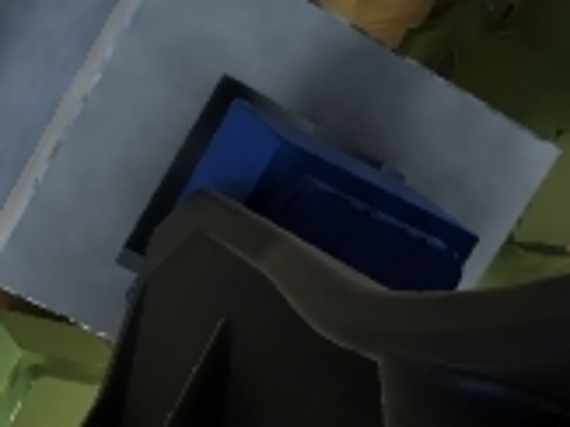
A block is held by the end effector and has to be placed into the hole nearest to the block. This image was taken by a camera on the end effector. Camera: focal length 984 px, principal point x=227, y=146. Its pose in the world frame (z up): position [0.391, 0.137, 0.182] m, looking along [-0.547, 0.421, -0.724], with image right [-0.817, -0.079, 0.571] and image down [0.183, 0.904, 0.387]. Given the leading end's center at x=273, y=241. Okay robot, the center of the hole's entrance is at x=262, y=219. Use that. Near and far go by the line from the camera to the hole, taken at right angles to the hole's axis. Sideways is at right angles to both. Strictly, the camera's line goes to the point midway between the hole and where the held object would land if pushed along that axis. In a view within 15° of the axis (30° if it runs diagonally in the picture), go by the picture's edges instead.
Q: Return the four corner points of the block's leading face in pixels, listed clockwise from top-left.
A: x=235, y=96, x=415, y=188, x=307, y=370, x=123, y=296

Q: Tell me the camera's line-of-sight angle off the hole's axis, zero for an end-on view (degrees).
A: 20

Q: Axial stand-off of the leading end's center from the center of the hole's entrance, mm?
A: 9 mm

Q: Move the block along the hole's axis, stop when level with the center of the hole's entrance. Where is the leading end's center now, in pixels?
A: x=262, y=222

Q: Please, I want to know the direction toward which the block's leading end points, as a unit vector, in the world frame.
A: [-0.33, 0.14, -0.93]

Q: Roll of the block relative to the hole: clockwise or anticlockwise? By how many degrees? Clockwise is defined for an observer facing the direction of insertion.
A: 1° anticlockwise

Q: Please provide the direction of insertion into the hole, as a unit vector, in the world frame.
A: [-0.45, 0.22, -0.87]

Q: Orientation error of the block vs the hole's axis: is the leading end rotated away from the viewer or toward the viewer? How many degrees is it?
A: 8° toward

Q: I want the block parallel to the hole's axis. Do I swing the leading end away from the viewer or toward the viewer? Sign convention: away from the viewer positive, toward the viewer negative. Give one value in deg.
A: 8

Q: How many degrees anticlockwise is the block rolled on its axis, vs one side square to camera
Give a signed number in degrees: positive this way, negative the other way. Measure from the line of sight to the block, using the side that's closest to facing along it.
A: 23
